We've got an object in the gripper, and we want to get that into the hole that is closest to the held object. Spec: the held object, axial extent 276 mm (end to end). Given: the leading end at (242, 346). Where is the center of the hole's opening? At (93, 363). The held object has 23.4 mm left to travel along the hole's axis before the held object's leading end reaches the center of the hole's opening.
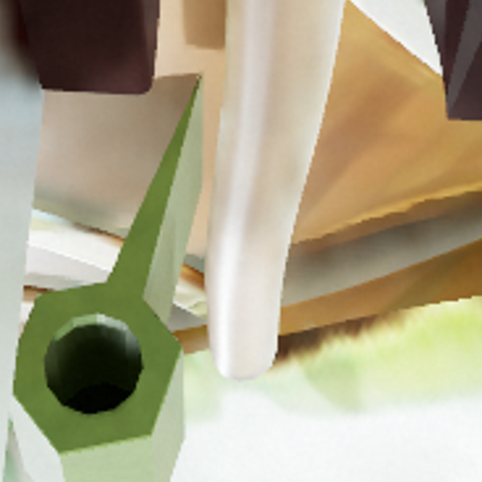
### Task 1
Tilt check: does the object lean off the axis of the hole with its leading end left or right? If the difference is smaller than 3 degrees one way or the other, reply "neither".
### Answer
neither
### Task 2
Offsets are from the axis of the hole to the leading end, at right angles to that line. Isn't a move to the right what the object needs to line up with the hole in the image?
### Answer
No
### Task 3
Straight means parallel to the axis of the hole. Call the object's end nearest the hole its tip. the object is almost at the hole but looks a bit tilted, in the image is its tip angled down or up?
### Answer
its tip is angled up.
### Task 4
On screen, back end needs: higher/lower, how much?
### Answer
Higher, 6°
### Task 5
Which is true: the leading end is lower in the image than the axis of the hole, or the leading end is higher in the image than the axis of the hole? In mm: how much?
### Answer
4.0 mm lower
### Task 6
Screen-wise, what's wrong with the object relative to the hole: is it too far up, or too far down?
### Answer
It's too far down on the screen.
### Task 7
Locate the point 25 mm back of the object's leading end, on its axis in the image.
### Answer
(245, 309)
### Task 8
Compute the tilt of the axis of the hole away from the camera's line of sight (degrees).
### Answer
15
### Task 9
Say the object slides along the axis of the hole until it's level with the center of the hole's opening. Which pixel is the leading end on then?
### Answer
(240, 393)
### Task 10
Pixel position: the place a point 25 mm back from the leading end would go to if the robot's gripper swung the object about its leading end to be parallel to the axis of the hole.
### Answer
(245, 289)
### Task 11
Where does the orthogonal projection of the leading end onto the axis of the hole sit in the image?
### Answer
(86, 314)
